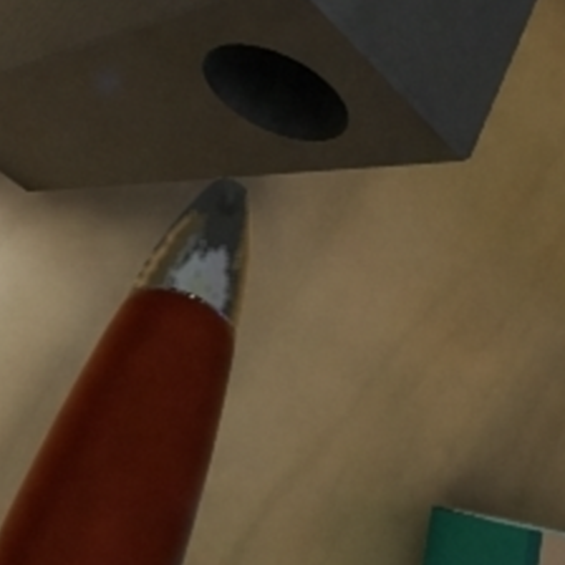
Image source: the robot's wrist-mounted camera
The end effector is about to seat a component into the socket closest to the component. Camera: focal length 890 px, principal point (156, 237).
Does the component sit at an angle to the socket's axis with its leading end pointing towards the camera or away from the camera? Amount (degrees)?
Away, 18°

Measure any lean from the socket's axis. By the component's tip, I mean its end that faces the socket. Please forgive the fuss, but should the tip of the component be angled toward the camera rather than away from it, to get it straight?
Yes

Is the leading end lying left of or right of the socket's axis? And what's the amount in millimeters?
Right, 0.4 mm

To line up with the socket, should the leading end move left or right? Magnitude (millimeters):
Left, 0.4 mm

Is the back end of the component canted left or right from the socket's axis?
Right

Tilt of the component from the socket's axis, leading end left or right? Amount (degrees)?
Left, 4°
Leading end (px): (230, 190)
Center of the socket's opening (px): (273, 95)
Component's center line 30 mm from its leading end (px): (111, 486)
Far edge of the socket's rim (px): (258, 126)
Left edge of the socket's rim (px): (202, 59)
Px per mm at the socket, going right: 10.4
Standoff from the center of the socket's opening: 10.8 mm
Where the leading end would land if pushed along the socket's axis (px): (278, 96)
